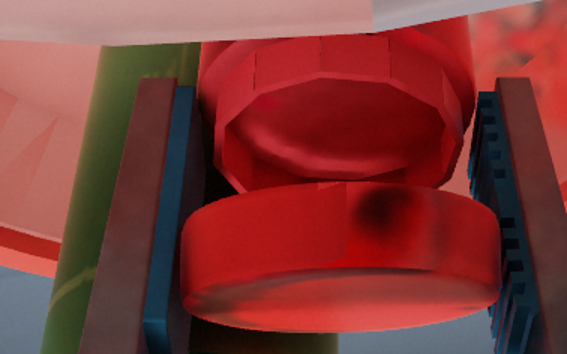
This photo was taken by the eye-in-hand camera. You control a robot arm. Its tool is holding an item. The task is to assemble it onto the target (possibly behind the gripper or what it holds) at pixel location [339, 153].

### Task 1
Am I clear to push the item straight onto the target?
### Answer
Not yet. Tilt the item's tail end 16 deg nearer to the camera, pivoting on its leading end. Shift the item 3.7 mm further from the camera. Then slide it straight on.
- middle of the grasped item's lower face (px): [343, 227]
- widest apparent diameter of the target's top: 248 px
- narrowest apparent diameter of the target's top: 148 px
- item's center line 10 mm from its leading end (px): [344, 293]
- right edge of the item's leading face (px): [497, 225]
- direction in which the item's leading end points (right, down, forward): [-0.05, -0.93, 0.37]
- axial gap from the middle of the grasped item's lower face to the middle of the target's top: 16.9 mm
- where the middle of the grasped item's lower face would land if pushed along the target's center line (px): [343, 140]
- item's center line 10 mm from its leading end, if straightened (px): [344, 286]
